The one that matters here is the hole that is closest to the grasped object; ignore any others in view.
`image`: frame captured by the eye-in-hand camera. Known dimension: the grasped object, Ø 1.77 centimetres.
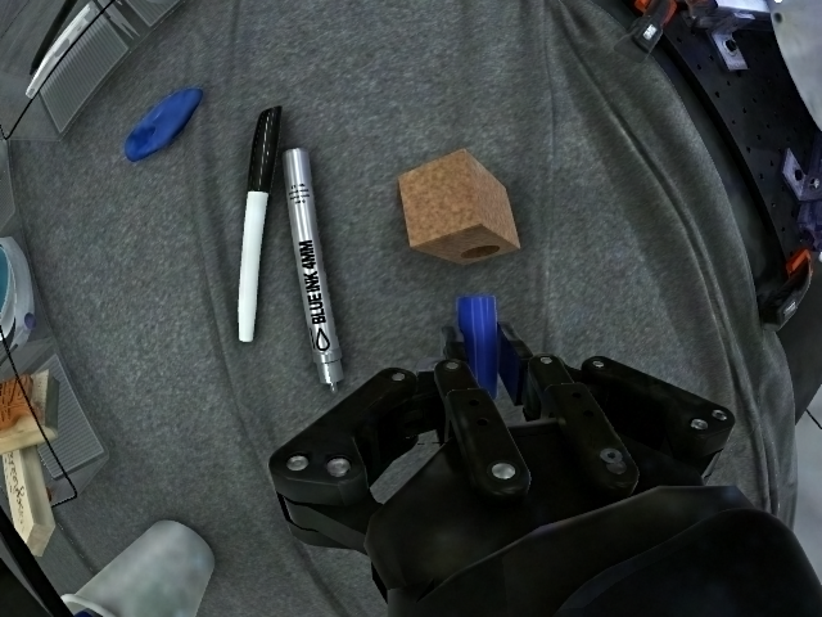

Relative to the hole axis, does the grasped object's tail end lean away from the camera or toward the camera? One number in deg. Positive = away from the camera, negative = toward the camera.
8
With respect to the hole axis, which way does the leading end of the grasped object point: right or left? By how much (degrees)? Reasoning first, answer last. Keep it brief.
Leading end at [475, 296]
30 mm back along its center line: [478, 363]
If it were straight, that would be at [487, 362]
The difference has a component of 9.3 px left
At about 2.23 px/mm, that's 9.3 / 2.23 = 4.2 mm
Its tail end leans asin(4.2 / 30) = 8° that way, so its leading end points right
Final answer: Right, 8 degrees
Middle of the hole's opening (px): [480, 252]
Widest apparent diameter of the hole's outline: 40 px
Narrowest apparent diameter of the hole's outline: 10 px
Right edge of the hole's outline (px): [500, 248]
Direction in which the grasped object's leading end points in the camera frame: [-0.05, -1.00, -0.02]
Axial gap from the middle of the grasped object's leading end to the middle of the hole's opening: 21.6 mm
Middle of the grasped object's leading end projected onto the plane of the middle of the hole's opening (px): [466, 250]
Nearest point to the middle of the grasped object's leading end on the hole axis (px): [489, 296]
